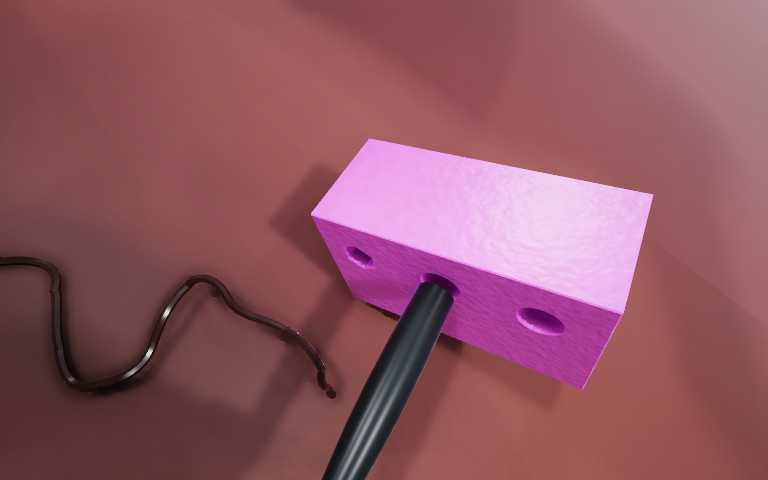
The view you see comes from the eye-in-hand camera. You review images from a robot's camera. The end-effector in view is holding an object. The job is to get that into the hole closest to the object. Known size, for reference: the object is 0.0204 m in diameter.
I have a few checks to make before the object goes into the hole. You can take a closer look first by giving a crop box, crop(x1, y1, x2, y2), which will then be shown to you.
crop(340, 250, 530, 440)
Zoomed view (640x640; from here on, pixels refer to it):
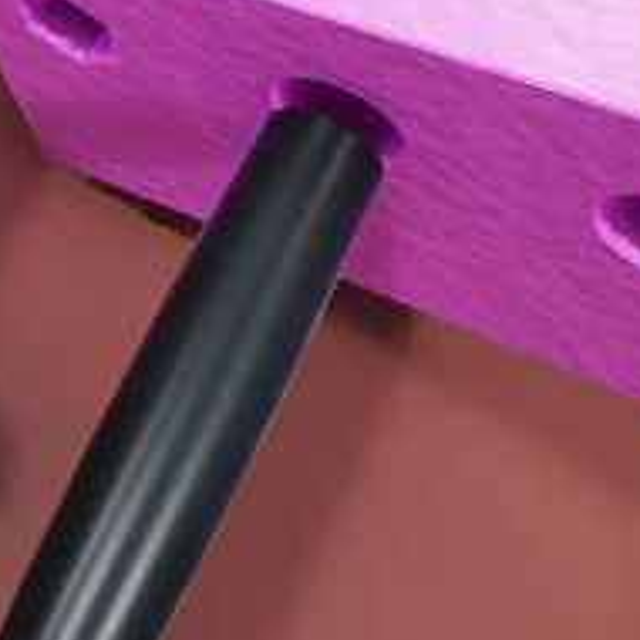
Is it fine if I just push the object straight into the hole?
No. Shift the object 2 mm to the near side. Then guide it straight in.
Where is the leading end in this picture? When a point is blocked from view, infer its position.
(325,144)
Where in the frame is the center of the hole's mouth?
(337,123)
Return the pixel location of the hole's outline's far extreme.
(323,150)
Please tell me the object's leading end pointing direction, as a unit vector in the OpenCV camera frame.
[0.47, -0.76, 0.45]
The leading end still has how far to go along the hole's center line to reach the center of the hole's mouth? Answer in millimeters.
3 mm
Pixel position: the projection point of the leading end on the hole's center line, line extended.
(328,140)
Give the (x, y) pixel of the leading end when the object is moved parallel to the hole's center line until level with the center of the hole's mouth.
(333,127)
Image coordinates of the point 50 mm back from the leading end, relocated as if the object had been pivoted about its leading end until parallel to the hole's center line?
(166,451)
